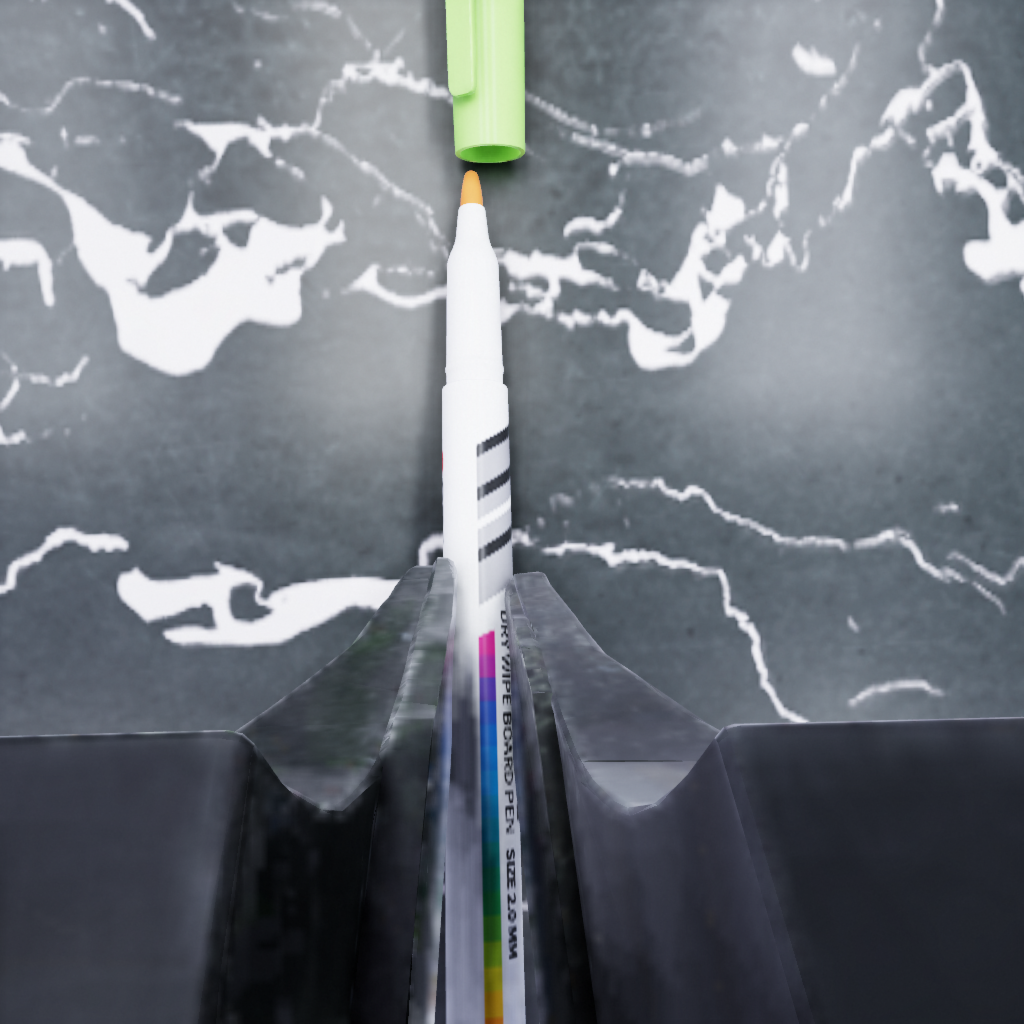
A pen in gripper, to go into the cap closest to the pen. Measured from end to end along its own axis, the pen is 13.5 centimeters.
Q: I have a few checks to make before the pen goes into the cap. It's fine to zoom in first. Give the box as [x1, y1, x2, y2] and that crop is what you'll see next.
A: [300, 120, 600, 420]
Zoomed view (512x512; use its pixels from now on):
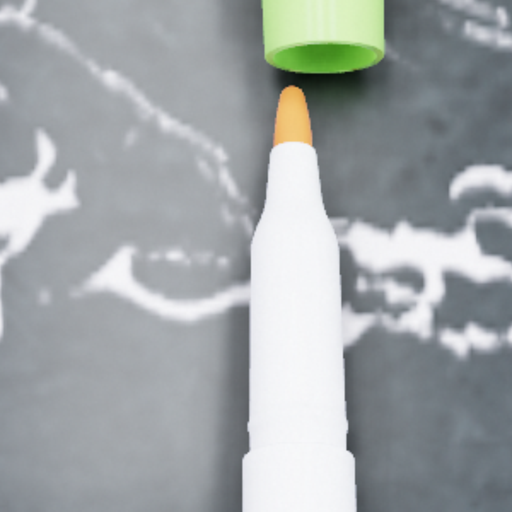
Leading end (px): x=292, y=88
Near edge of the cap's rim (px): x=324, y=43
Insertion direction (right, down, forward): [-0.03, -1.00, -0.07]
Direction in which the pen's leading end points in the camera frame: [-0.02, -0.98, 0.20]
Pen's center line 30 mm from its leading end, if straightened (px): x=301, y=415
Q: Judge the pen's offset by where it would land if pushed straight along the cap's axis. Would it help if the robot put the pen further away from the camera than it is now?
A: No
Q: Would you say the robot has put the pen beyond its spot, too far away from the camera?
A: Yes
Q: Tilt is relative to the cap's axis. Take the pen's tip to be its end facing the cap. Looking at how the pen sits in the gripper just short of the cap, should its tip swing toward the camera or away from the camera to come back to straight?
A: Its tip should swing 15.8° toward the camera.
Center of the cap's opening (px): x=324, y=58
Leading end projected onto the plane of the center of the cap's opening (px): x=291, y=68
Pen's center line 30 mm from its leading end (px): x=297, y=396
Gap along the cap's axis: 1.8 mm
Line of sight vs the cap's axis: 74.9°
